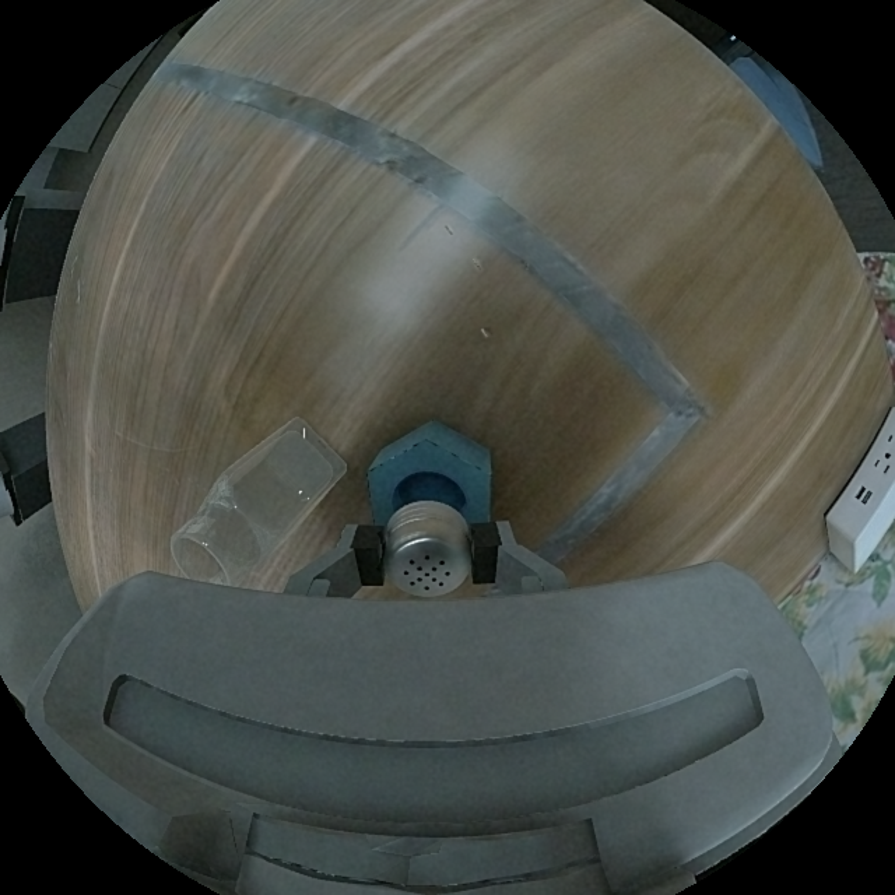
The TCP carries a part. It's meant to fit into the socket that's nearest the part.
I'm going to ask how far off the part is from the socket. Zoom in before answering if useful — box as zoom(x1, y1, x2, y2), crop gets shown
zoom(350, 450, 540, 640)
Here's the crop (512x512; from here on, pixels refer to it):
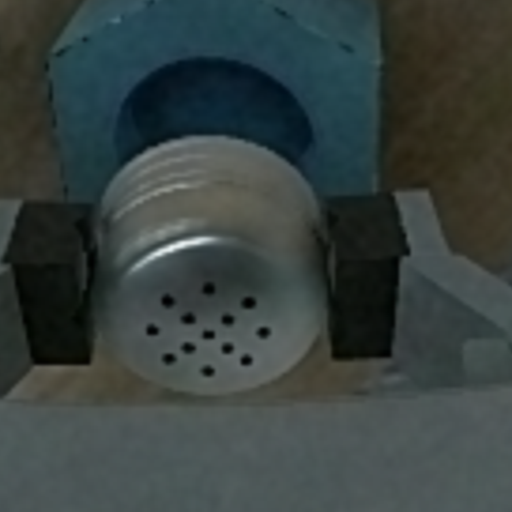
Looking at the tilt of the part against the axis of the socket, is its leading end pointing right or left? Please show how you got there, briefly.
Leading end at [209, 232]
20 mm back along its center line: [208, 322]
If it were straight, that would be at [189, 322]
The difference has a component of 17.9 px right
At about 7.82 px/mm, that's 17.9 / 7.82 = 2.3 mm
Its rear end leans asin(2.3 / 20) = 7° that way, so its leading end points left
Answer: left
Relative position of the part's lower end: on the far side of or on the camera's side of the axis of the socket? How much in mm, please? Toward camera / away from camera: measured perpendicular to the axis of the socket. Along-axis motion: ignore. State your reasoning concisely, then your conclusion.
Leading end at [209, 232], socket at [213, 148]
Gap along the axis ≈ 21.6 mm
Pushed straight in, it lands at [226, 155]
Its miss has a component of 3.6 px away from the camera
Scale that way ≈ 5.09 px/mm
Offset = 3.6 / 5.09 = 0.7 mm
Answer: far side, 0.7 mm
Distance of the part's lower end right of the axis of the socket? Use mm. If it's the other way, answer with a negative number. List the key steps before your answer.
Leading end at [209, 232], socket at [213, 148]
Gap along the axis ≈ 21.6 mm
Pushed straight in, it lands at [226, 155]
Its miss has a component of 14.0 px right
Scale that way ≈ 6.04 px/mm
Offset = 14.0 / 6.04 = 2.3 mm
Answer: 2.3
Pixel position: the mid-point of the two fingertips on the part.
[210, 231]
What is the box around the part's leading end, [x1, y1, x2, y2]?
[98, 136, 321, 316]
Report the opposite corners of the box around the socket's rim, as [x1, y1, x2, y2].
[114, 56, 315, 231]
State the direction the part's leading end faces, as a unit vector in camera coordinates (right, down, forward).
[-0.04, -0.36, 0.93]
